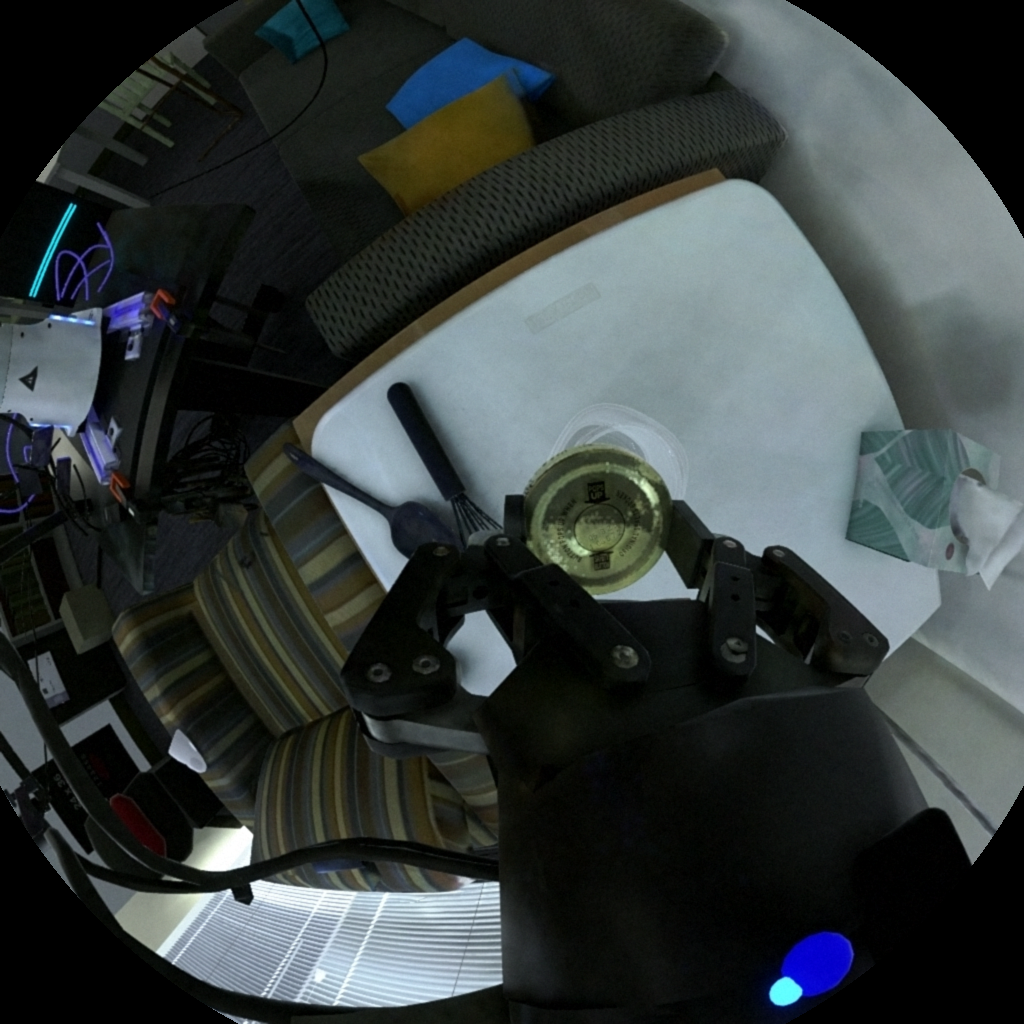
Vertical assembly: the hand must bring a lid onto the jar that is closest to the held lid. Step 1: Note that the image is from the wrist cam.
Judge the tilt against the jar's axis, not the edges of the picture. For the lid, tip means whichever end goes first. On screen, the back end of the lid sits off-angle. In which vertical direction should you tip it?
Up
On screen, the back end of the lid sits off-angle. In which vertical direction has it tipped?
Down
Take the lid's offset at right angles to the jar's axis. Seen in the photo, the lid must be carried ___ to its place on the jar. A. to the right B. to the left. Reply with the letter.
A
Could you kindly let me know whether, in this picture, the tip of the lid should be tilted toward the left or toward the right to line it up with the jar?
The tip should be tilted toward the right.
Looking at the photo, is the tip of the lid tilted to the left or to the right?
To the left.
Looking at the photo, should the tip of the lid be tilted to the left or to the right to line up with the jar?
To the right.
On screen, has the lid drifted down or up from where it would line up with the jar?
Down
